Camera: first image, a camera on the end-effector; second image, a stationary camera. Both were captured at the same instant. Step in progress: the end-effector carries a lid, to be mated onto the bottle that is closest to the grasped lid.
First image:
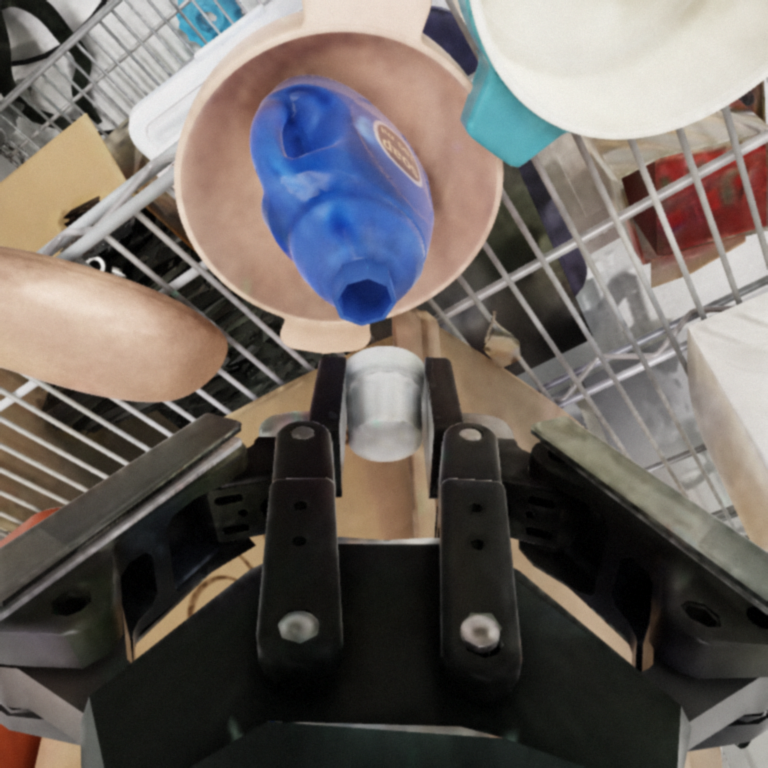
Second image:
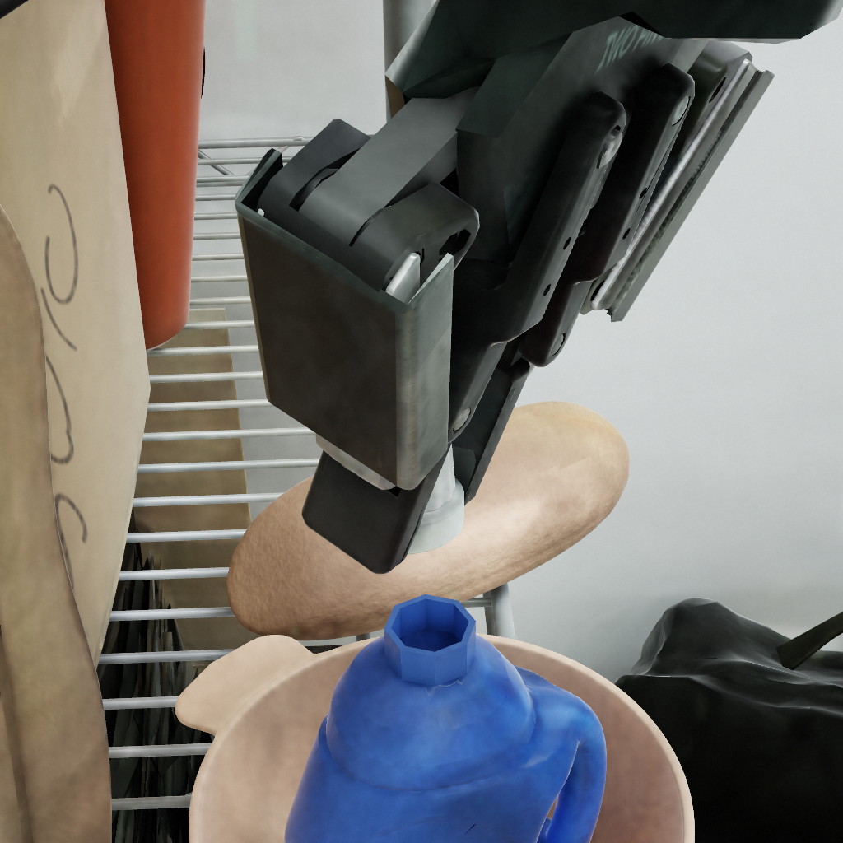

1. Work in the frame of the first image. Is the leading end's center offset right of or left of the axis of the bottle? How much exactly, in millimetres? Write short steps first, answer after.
Leading end at [382, 374], bottle at [365, 301]
Gap along the axis ≈ 27.8 mm
Pushed straight on, it lands at [373, 311]
Its miss has a component of 7.1 px right
Scale that way ≈ 3.24 px/mm
Offset = 7.1 / 3.24 = 2.2 mm
Answer: 2.2 mm right

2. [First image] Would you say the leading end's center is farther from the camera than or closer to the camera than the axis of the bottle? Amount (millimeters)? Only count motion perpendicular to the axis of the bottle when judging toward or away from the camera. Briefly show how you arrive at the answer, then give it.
The first image: leading end at [382, 374], bottle at [365, 301]
The second image: leading end at [404, 522], bottle at [430, 624]
Let g be the gap along the axis, d the offset away from the first image's camera, and s the offset to the right in the first image
s ≈ 2.2 mm
In the first image it looks 21.0 mm out along the axis: 0.63 g + 0.78 d - 0.01 s = 21.0
In the second image it looks -5.1 mm across the axis (right is positive): -0.9 d - 0.44 s = -5.1
Solving: g = 27.7 mm, d = 4.6 mm
Answer: 4.6 mm farther

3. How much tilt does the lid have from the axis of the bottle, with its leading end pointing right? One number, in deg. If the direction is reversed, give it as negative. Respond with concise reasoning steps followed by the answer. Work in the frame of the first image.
Leading end at [382, 374]
20 mm back along its center line: [385, 432]
If it were straight, that would be at [390, 428]
The difference has a component of 5.7 px left
At about 3.81 px/mm, that's 5.7 / 3.81 = 1.5 mm
Its tail end leans asin(1.5 / 20) = 4° that way, so its leading end points right
Answer: 4

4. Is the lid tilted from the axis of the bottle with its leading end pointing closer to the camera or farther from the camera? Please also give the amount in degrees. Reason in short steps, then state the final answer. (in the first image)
Leading end at [382, 374]
20 mm back along its center line: [385, 432]
If it were straight, that would be at [390, 428]
The difference has a component of 4.1 px farther from the camera
At about 2.45 px/mm, that's 4.1 / 2.45 = 1.7 mm
Its tail end leans asin(1.7 / 20) = 5° that way, so its leading end points closer to the camera
Answer: 5° closer

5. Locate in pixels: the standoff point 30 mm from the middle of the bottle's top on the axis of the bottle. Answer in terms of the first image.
[374, 369]

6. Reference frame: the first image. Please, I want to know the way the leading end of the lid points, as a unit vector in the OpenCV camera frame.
[-0.04, -0.78, 0.63]

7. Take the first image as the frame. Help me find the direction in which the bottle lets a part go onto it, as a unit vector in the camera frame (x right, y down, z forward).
[-0.10, -0.71, 0.69]

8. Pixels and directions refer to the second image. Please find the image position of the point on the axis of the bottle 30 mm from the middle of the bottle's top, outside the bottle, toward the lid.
[429, 513]

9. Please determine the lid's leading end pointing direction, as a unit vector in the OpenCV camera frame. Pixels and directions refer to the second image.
[0.05, 0.88, 0.48]

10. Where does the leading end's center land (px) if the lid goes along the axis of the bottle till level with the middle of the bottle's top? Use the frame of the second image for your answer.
[406, 624]
